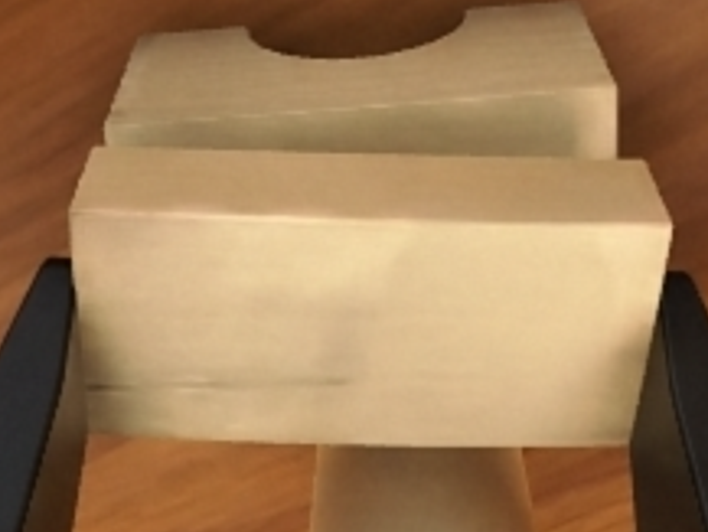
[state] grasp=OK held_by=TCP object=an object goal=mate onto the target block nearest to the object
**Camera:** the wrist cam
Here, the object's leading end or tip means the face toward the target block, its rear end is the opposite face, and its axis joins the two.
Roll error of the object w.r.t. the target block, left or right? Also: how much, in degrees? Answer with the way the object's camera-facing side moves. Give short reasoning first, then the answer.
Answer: Across its leading end, its midline runs from (99, 257) to (627, 269)
Matched to the target block, that would run from (103, 283) to (630, 243)
So it's rolled about 7° right
Final answer: Right, 7 degrees
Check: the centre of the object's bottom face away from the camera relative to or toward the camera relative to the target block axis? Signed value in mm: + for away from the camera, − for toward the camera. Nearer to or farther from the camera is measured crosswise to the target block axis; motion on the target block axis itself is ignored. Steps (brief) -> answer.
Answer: Leading end at (365, 266), target block at (367, 217)
Gap along the axis ≈ 11.8 mm
Pushed straight on, it lands at (364, 213)
Its miss has a component of 3.6 px toward the camera
Scale that way ≈ 7.14 px/mm
Offset = 3.6 / 7.14 = 0.5 mm
Final answer: -0.5
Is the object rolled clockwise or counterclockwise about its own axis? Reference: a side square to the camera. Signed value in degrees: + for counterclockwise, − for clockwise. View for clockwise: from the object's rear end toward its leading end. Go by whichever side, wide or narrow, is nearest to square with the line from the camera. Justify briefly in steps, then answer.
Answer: Across its leading end, its midline runs from (99, 257) to (627, 269)
Square to the camera, that would run from (101, 274) to (629, 253)
So it's rolled about 4° clockwise
Final answer: -4
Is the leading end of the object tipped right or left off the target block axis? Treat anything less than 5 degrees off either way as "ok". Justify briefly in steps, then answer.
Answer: Leading end at (365, 266)
10 mm back along its center line: (367, 317)
If it were straight, that would be at (366, 317)
The difference has a component of 0.8 px right
At about 9.45 px/mm, that's 0.8 / 9.45 = 0.1 mm
Its rear end leans asin(0.1 / 10) = 1° that way, so its leading end points left
Final answer: ok
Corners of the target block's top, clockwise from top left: (98, 125), (618, 84), (615, 298), (138, 332)
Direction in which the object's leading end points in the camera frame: [0.05, -0.41, 0.91]
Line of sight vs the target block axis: 30 degrees
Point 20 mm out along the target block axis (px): (369, 311)
